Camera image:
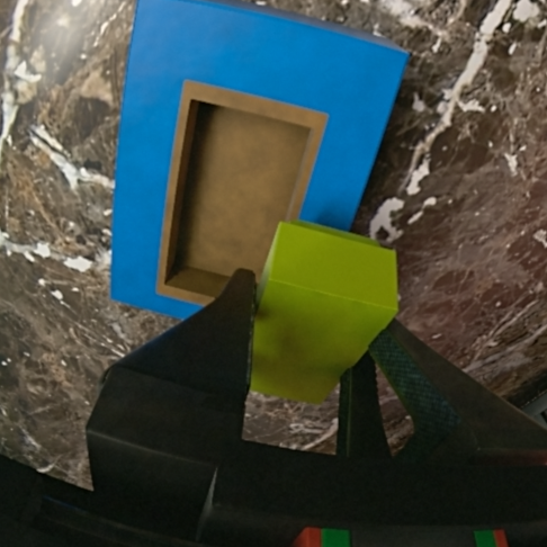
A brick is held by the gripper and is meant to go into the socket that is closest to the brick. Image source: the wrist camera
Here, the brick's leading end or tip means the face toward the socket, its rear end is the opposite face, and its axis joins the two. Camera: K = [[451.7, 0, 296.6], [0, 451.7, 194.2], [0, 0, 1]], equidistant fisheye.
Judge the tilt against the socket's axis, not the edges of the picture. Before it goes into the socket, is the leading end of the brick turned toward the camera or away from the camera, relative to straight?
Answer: toward

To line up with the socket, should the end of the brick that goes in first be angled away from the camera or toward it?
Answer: away

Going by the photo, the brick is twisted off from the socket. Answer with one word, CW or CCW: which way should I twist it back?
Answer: CCW

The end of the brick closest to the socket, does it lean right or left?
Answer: It leans right.

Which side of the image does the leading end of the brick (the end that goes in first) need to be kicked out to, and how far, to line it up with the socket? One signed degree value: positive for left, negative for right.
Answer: 2°

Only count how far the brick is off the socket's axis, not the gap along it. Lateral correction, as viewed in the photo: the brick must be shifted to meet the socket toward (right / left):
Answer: Left

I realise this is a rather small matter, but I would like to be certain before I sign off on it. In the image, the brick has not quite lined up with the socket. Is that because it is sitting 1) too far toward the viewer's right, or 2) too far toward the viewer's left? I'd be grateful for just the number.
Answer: 1

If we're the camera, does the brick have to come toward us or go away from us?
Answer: toward us
